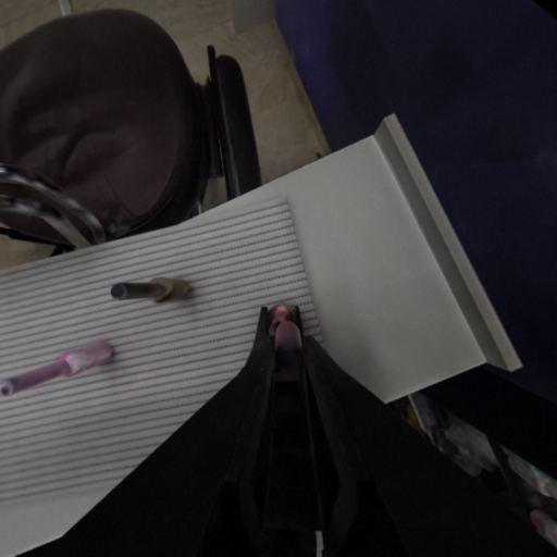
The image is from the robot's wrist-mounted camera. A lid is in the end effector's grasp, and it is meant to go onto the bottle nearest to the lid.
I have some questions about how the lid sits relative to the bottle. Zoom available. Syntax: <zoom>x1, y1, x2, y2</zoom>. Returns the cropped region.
<zoom>250, 290, 360, 400</zoom>
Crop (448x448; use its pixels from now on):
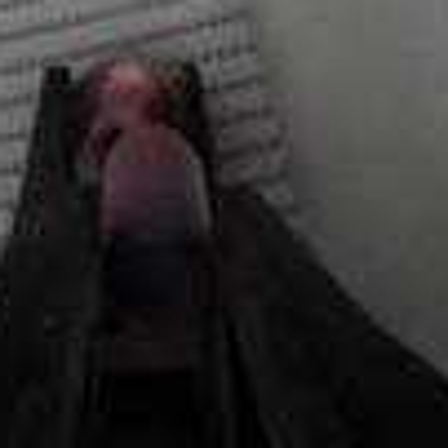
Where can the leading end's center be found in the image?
[153, 169]
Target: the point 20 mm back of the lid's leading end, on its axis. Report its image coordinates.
[156, 230]
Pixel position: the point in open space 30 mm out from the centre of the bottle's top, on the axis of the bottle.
[104, 202]
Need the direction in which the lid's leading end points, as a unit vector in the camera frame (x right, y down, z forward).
[0.03, -0.12, 0.99]
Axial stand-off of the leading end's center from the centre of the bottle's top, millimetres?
Hard to tell from nearly end-on: about 5 to 20 mm. A look from the side would settle it.
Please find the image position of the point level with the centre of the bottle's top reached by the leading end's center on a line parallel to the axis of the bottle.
[152, 148]
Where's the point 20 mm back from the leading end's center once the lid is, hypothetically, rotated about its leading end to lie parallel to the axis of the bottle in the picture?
[153, 208]
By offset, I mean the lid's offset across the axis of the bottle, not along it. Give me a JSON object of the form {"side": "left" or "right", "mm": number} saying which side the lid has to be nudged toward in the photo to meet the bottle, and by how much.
{"side": "left", "mm": 7}
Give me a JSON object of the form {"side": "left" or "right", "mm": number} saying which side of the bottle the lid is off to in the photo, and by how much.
{"side": "right", "mm": 7}
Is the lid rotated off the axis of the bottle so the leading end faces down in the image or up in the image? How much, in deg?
9° up
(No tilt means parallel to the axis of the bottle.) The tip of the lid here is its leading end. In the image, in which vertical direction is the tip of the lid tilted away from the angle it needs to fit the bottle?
Up
